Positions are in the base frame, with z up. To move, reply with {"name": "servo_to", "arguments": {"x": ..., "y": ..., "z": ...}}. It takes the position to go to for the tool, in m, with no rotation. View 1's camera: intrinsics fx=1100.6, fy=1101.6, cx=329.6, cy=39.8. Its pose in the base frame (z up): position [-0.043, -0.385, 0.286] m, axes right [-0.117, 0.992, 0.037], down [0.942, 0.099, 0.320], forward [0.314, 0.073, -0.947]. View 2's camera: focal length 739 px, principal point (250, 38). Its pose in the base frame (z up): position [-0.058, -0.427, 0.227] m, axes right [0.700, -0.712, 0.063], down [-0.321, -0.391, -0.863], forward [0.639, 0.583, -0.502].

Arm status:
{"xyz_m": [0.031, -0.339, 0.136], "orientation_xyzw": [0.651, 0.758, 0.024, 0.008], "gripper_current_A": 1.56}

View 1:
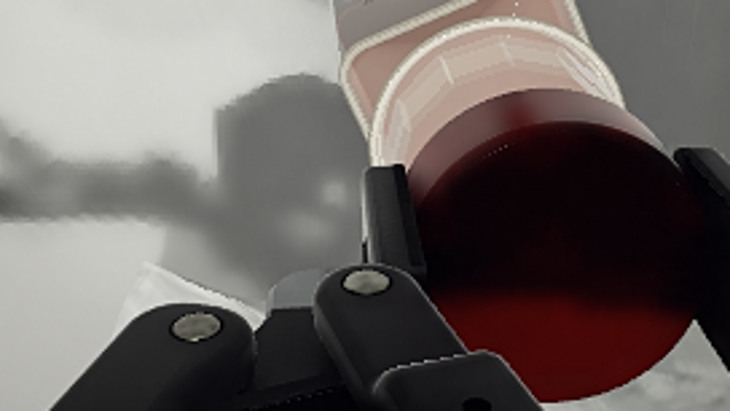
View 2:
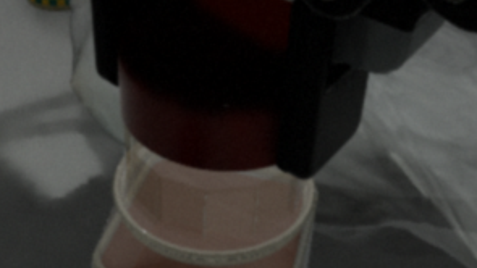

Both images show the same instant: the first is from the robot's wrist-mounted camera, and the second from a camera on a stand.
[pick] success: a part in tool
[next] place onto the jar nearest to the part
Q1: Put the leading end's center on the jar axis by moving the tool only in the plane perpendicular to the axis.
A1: {"name": "servo_to", "arguments": {"x": 0.025, "y": -0.343, "z": 0.136}}
